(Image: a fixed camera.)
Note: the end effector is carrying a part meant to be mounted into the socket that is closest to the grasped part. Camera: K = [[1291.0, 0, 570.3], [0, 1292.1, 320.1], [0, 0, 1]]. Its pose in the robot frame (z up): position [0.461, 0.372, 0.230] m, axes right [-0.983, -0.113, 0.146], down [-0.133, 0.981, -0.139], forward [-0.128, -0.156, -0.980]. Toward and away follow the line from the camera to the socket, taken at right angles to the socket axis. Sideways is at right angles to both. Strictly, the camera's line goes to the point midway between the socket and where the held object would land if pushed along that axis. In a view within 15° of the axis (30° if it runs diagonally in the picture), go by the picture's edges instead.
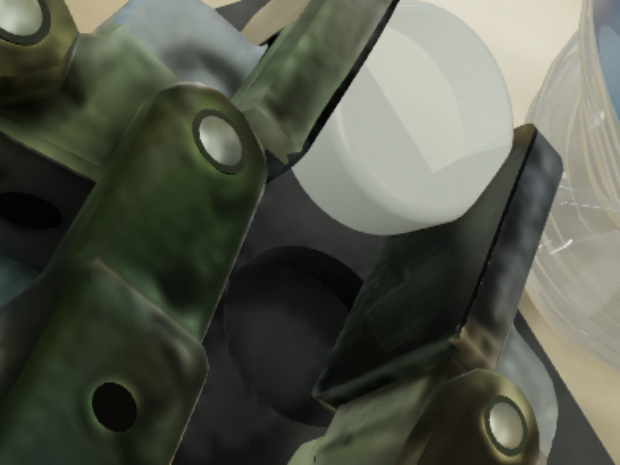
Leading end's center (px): (376, 128)
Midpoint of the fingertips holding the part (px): (419, 82)
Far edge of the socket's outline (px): (369, 288)
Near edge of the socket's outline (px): (247, 385)
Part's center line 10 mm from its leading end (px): (423, 110)
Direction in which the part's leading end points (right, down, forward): [-0.65, 0.08, 0.76]
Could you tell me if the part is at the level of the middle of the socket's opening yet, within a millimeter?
No
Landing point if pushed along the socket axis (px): (239, 238)
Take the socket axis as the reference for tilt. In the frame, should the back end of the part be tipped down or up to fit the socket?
up
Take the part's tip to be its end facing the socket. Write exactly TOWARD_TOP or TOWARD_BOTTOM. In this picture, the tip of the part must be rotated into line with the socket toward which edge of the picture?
TOWARD_BOTTOM
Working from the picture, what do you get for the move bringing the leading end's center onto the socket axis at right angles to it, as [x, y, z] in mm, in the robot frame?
[-11.2, 11.3, -2.8]
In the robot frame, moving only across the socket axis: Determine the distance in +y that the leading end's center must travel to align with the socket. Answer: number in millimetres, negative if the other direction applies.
+11
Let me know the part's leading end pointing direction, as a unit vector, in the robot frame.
[0.53, 0.04, -0.85]
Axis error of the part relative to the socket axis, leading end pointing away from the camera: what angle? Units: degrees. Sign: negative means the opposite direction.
+11
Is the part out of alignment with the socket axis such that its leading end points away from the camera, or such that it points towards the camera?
Away
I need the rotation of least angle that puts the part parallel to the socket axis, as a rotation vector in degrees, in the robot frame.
[13, 0, 8]
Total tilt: 15 degrees
